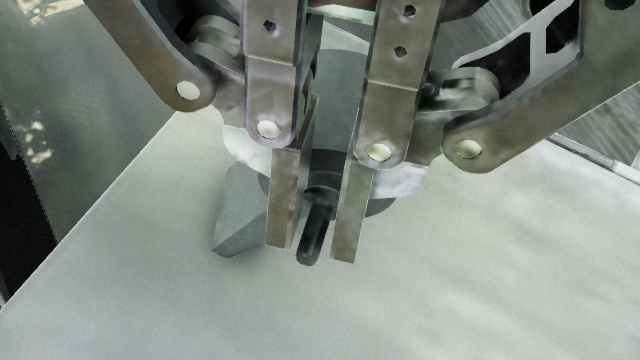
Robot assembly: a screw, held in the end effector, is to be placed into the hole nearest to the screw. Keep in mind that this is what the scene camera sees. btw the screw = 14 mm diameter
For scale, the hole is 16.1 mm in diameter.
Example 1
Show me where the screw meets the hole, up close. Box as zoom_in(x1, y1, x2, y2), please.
zoom_in(220, 80, 470, 330)
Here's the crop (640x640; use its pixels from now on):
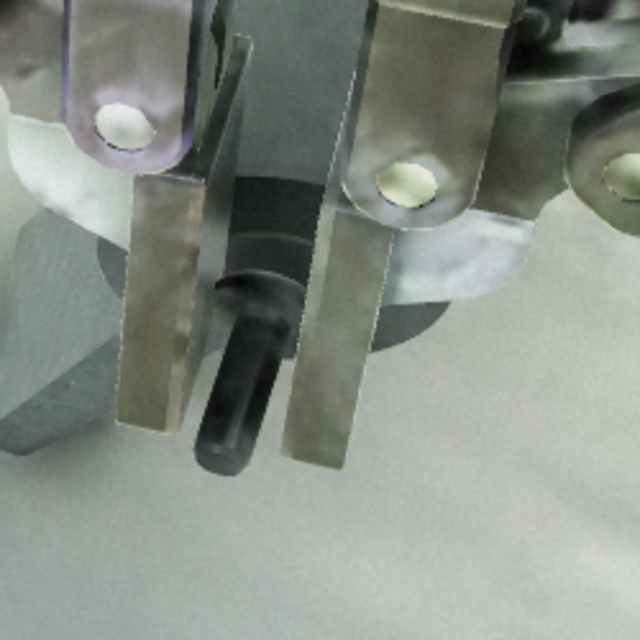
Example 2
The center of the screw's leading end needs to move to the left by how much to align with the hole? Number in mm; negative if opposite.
+0.2
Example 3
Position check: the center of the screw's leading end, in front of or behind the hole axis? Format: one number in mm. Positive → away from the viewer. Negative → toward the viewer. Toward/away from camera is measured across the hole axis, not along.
-10.8
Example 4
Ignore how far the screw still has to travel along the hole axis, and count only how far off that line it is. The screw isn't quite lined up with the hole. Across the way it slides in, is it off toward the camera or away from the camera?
toward
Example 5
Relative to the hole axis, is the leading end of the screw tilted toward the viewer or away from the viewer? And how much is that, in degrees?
away, 1.6 degrees
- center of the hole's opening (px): [274, 274]
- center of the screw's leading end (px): [274, 290]
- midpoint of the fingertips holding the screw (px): [248, 375]
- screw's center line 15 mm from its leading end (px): [236, 409]
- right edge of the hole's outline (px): [344, 283]
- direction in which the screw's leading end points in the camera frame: [0.26, -0.81, 0.52]
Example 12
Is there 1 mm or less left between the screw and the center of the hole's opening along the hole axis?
no
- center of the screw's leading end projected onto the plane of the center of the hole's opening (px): [282, 225]
